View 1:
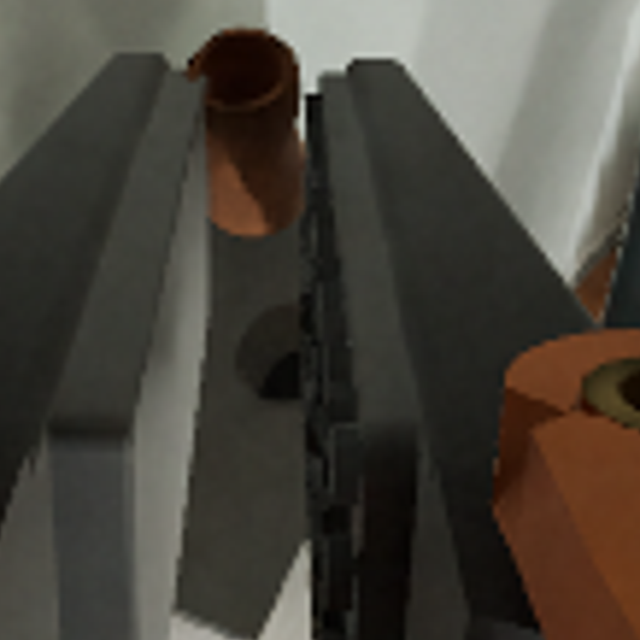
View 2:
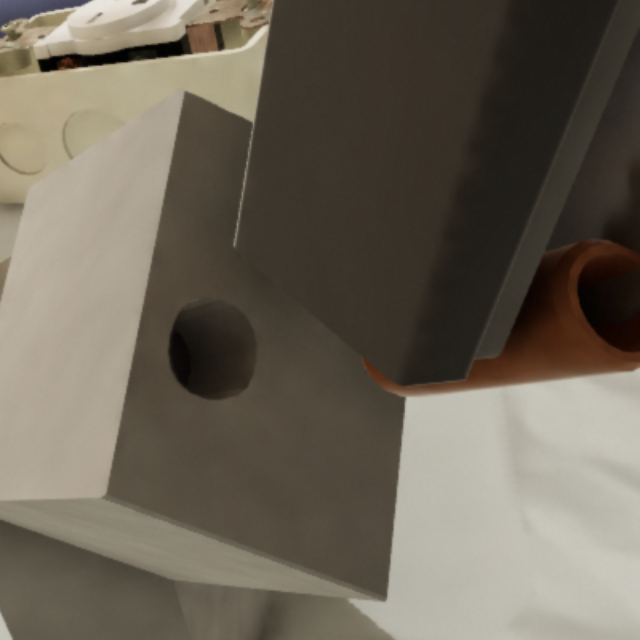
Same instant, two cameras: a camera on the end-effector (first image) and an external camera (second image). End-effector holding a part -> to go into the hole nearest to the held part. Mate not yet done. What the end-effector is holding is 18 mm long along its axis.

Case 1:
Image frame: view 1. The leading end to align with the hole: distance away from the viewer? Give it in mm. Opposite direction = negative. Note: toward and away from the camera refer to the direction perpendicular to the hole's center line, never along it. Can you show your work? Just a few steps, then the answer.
View 1: leading end at (260, 200), hole at (292, 351)
View 2: leading end at (397, 345), hole at (212, 348)
Let g be the gap along the axis, d the offset away from view 1's camera, and s the offset to the right in view 1
s ≈ 2.2 mm
In view 1 it looks 12.8 mm out along the axis: 0.46 g + 0.89 d - 0.02 s = 12.8
In view 2 it looks 13.3 mm out along the axis: 0.66 g + 0.15 d - 0.74 s = 13.3
Solving: g = 21.9 mm, d = 3.1 mm
Answer: -3.1
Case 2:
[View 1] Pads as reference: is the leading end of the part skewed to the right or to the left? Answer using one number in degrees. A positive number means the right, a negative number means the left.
+5
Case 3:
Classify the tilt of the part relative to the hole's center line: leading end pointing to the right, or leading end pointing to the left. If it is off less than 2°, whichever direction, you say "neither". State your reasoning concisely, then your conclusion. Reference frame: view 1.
Leading end at (260, 200)
10 mm back along its center line: (250, 129)
If it were straight, that would be at (235, 131)
The difference has a component of 15.0 px to the right
At about 12.91 px/mm, that's 15.0 / 12.91 = 1.2 mm
Its back end leans asin(1.2 / 10) = 7° that way, so its leading end points to the left
Answer: Left
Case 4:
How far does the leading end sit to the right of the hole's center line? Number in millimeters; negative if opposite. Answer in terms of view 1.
+2.2
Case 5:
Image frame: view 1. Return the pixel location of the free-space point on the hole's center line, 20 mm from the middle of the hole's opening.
(251, 249)
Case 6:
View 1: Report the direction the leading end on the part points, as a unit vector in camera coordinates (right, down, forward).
[0.06, 0.36, 0.93]
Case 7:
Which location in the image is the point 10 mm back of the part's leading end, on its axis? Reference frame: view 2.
(509, 323)
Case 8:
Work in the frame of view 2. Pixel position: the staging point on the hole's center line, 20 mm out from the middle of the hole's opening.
(377, 307)
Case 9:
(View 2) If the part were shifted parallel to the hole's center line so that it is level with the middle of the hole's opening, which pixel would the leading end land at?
(210, 382)
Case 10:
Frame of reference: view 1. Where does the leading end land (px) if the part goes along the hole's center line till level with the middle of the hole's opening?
(304, 318)
